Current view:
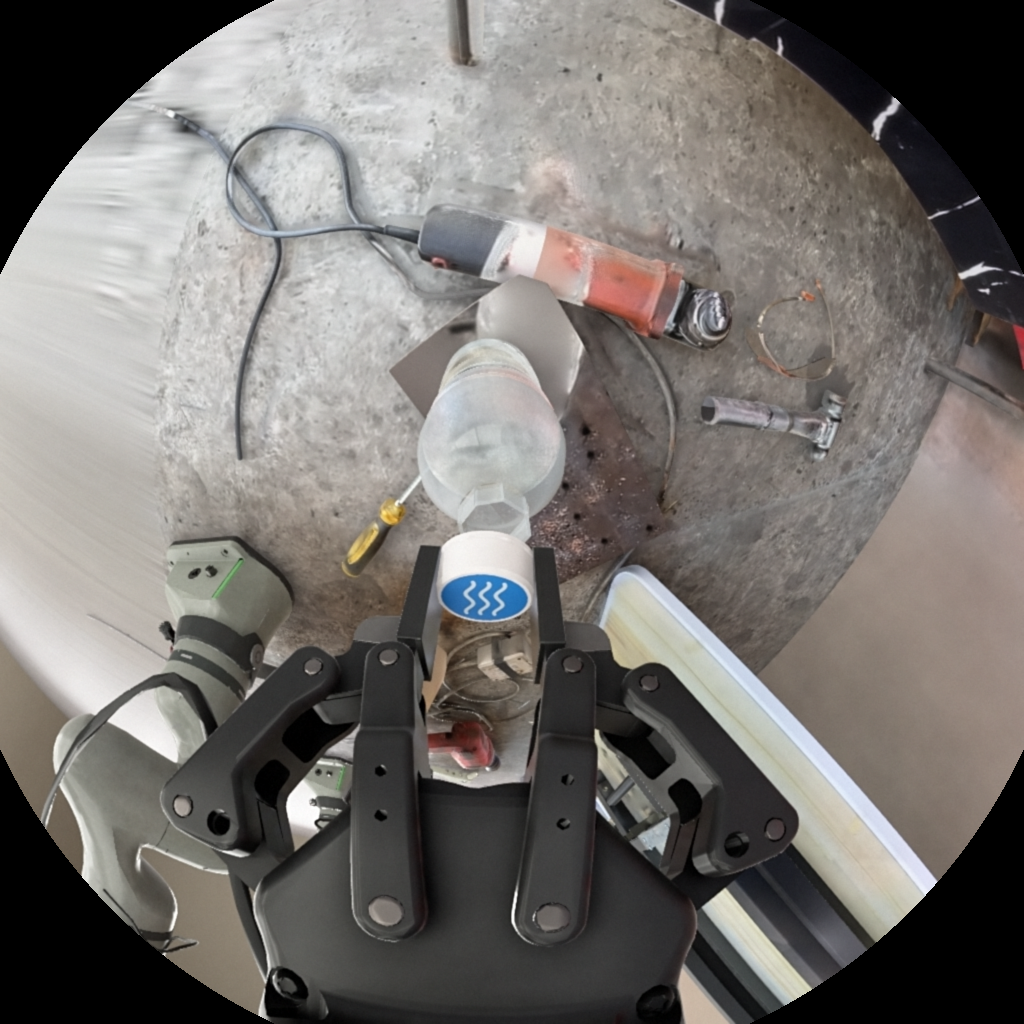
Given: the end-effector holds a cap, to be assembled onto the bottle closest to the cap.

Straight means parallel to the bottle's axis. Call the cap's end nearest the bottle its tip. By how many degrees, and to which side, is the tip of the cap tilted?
4.4° to the right
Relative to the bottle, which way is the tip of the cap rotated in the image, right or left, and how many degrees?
Right, 4.4 degrees
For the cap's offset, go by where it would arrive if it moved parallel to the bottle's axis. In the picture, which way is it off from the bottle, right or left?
left
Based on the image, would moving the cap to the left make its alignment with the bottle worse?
Yes
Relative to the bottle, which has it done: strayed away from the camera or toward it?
away
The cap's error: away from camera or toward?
Away from the camera.
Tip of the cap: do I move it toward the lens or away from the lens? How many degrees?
Away from the lens, 11.3°
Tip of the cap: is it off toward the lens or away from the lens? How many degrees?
Toward the lens, 11.3°
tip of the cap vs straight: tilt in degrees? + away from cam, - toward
-11.3°
